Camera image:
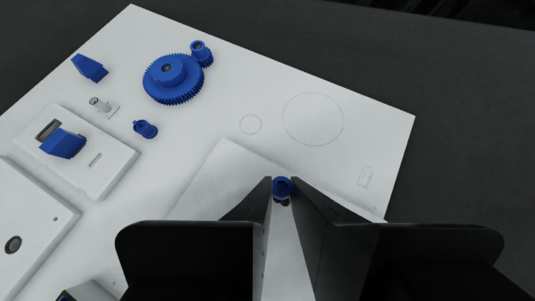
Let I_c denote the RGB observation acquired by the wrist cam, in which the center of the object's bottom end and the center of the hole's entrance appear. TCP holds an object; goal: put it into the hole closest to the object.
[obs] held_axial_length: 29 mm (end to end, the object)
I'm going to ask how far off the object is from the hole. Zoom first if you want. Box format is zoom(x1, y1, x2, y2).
zoom(240, 170, 340, 270)
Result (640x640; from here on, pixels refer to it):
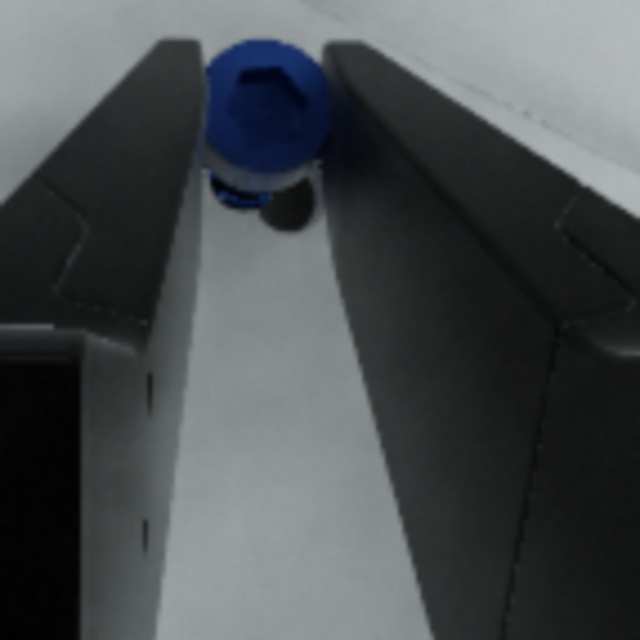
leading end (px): (243, 174)

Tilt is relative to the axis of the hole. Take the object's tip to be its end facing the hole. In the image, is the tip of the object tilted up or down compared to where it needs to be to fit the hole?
down

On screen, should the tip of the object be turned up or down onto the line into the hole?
up

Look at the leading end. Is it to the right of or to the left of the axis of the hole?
left

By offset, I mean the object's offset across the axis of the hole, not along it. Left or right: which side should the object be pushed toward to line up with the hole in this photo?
right
